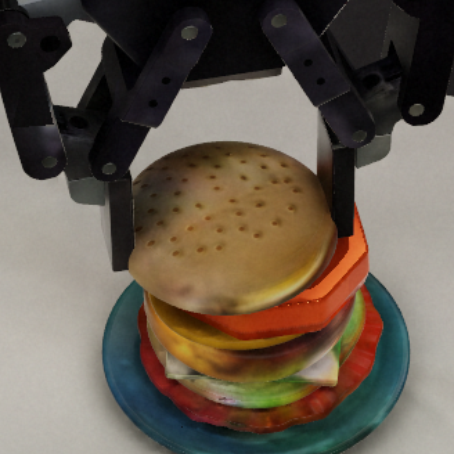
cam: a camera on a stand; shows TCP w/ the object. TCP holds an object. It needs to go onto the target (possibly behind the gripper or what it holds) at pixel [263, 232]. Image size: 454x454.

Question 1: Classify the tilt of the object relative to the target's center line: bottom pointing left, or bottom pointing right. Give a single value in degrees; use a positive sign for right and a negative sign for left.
1

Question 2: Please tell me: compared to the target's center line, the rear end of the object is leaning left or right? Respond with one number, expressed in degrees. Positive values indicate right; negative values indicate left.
-1

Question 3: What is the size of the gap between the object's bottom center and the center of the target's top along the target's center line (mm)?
3

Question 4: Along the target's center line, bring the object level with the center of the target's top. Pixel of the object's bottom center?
[226, 247]

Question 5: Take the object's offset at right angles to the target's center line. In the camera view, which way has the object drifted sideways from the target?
To the left

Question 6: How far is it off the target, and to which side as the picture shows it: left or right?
11 mm to the left

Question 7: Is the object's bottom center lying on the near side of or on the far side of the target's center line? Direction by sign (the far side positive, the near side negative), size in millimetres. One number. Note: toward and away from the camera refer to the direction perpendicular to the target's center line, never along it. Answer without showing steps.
-6

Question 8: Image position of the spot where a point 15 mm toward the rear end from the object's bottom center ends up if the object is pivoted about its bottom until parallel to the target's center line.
[226, 206]

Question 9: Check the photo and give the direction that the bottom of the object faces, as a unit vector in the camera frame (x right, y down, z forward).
[0.02, 0.74, 0.67]

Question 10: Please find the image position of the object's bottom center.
[226, 240]

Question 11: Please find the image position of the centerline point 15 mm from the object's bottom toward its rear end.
[225, 204]

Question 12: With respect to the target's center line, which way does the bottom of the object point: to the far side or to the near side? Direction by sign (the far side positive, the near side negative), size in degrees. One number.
-4

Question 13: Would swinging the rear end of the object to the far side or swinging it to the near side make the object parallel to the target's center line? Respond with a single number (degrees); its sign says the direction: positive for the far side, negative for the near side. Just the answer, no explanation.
-4

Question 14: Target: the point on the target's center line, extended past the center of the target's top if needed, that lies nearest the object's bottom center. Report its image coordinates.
[263, 226]
